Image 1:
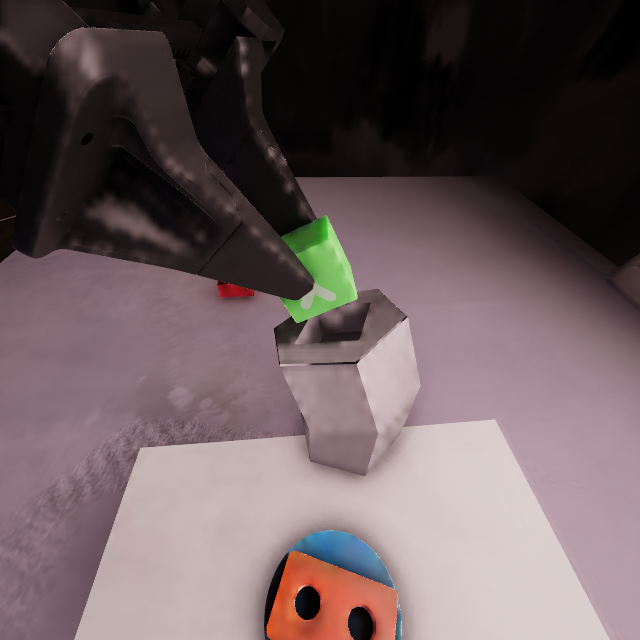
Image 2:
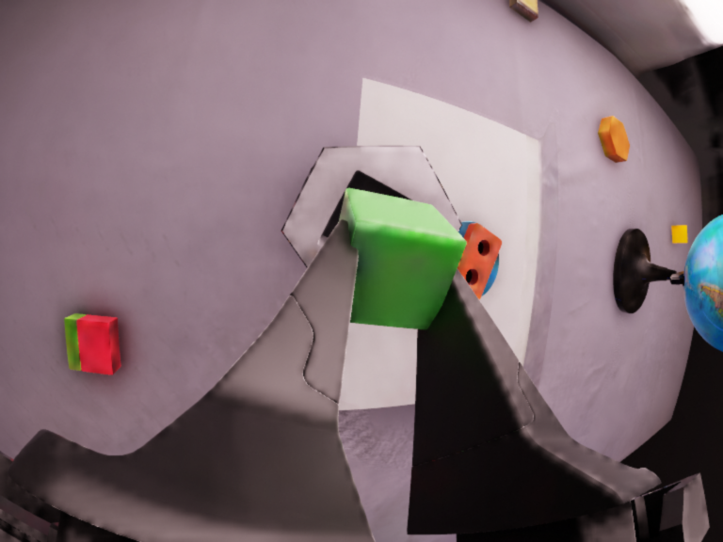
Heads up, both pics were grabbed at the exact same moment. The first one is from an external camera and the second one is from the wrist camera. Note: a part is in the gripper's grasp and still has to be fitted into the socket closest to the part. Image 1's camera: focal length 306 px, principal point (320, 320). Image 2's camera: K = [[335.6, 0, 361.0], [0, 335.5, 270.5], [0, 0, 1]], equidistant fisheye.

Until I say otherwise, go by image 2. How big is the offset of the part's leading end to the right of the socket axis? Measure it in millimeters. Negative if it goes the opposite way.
+1
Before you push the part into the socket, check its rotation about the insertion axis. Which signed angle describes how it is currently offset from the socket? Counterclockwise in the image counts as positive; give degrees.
+16°
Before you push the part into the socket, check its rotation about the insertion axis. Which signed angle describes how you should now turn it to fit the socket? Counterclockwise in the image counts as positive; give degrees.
-16°
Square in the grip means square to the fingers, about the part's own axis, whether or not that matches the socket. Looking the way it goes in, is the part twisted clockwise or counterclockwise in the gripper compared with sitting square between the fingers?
It's twisted counterclockwise in the gripper.
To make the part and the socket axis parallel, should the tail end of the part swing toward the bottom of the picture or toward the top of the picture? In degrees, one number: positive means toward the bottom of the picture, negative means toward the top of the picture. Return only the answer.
-10
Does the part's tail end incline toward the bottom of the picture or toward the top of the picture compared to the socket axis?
Down
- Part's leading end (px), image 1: (325, 294)
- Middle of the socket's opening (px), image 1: (334, 322)
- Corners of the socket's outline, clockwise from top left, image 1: (314, 308), (371, 302), (359, 340), (294, 344)
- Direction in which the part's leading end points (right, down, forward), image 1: [0.43, 0.72, 0.54]
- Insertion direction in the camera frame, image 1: [0.29, 0.82, 0.48]
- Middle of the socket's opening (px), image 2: (373, 227)
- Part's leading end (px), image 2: (379, 236)
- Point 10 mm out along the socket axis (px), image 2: (376, 233)
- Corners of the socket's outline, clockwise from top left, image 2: (356, 169), (430, 210), (389, 280), (316, 244)
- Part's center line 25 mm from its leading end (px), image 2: (397, 278)
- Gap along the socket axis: 15 mm
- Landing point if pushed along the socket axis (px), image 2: (375, 226)
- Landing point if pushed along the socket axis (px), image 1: (334, 322)
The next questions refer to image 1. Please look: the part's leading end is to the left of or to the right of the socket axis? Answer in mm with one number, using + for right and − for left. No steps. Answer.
0
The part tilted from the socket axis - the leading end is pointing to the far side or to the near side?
Far side
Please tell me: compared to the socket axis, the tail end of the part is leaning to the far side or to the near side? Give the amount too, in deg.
Near side, 5 deg
